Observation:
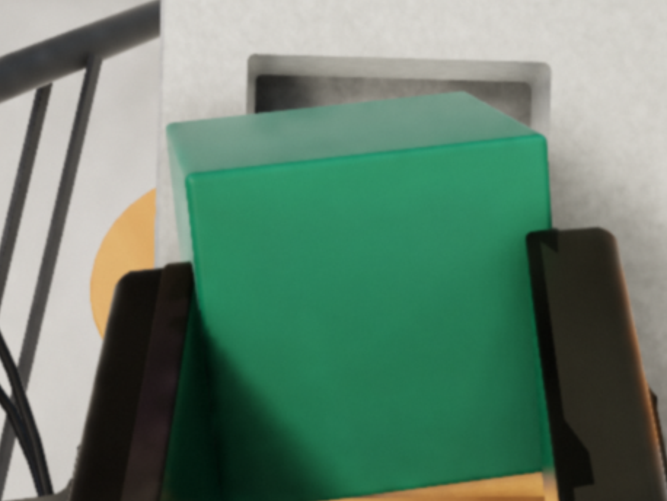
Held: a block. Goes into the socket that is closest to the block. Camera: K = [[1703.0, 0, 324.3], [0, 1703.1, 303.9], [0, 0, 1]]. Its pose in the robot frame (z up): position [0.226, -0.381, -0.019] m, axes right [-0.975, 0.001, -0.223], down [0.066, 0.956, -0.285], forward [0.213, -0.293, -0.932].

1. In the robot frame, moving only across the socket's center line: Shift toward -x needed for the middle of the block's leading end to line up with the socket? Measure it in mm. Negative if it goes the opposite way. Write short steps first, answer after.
Move to the right ≈ 6.6 mm, along [-0.98, 0.00, -0.22]
Move toward the bottom of the picture ≈ -4.6 mm, along [0.07, 0.95, -0.30]
x: 6.6 × -0.98 + -4.6 × 0.07 = -6.8 mm
=> 6.8
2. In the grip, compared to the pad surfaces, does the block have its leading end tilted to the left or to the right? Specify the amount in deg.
Left, 12°
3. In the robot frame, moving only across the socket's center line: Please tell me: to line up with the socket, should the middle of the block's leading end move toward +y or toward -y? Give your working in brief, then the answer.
Move to the right ≈ 6.6 mm, along [-0.98, 0.00, -0.22]
Move toward the bottom of the picture ≈ -4.6 mm, along [0.07, 0.95, -0.30]
y: 6.6 × 0.0 + -4.6 × 0.95 = -4.4 mm
=> -y
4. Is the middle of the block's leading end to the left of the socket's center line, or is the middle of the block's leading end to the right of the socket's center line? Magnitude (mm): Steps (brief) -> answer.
Leading end at (331, 252), socket at (395, 207)
Gap along the axis ≈ 5.5 mm
Pushed straight in, it lands at (331, 252)
Its miss has a component of 64.4 px to the left
Scale that way ≈ 9.82 px/mm
Offset = 64.4 / 9.82 = 6.6 mm
=> Left, 6.6 mm
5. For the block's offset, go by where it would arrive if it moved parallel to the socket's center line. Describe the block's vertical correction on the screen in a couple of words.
Move it up
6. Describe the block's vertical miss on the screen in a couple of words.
Too far down
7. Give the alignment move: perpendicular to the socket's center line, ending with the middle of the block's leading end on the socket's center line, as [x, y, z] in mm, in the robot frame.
[-6.7, -4.4, 0.0]
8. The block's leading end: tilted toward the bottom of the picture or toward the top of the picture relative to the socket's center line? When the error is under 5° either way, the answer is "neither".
Up
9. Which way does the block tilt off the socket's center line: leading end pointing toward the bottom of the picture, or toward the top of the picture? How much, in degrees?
Up, 13°
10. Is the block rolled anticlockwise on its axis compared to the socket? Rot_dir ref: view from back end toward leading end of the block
Yes
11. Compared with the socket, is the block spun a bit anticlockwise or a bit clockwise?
anticlockwise
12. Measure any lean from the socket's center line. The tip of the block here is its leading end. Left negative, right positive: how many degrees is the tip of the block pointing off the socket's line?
-8°
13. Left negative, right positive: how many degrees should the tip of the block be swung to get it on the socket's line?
8°
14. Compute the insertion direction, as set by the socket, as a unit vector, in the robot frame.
[0.20, -0.31, -0.93]
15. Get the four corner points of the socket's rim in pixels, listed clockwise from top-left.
(247, 53), (552, 62), (543, 360), (239, 352)
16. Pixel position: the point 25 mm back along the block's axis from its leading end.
(372, 313)
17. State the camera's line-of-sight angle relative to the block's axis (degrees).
15°
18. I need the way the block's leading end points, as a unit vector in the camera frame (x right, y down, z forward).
[-0.14, -0.24, 0.96]
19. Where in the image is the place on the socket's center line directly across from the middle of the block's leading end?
(397, 205)
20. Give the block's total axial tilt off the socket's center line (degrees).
15°
